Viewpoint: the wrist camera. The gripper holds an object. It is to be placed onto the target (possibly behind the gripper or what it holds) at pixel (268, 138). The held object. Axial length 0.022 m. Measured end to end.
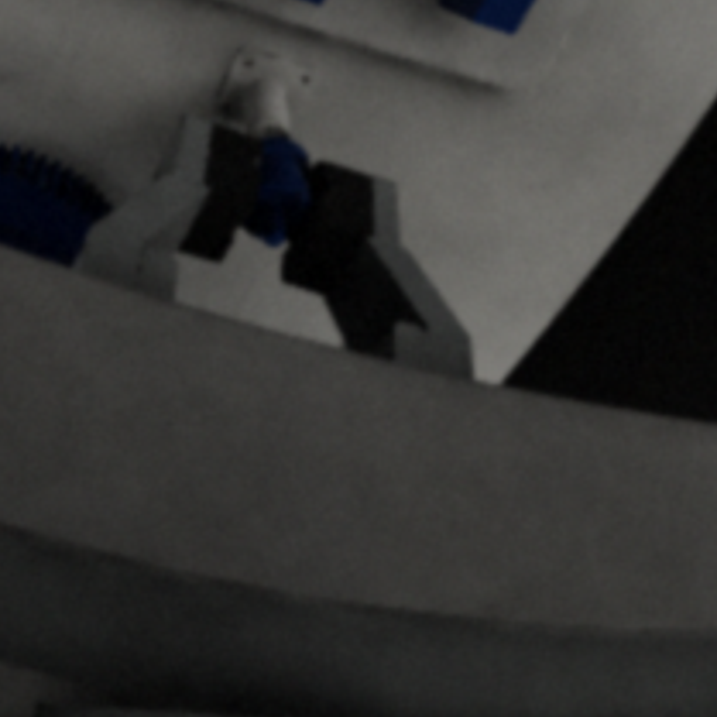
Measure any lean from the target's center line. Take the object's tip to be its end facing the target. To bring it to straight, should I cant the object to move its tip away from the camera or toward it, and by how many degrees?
Tip toward the camera, 4°
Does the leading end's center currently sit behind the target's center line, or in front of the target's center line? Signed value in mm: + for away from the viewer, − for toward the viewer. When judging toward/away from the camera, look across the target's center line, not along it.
-2
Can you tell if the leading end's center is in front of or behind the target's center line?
In front
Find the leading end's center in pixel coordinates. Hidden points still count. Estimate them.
(272, 165)
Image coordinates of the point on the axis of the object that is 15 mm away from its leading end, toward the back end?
(273, 216)
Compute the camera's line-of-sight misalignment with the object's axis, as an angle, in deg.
36°
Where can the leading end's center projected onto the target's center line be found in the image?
(272, 173)
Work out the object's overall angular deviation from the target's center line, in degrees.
5°
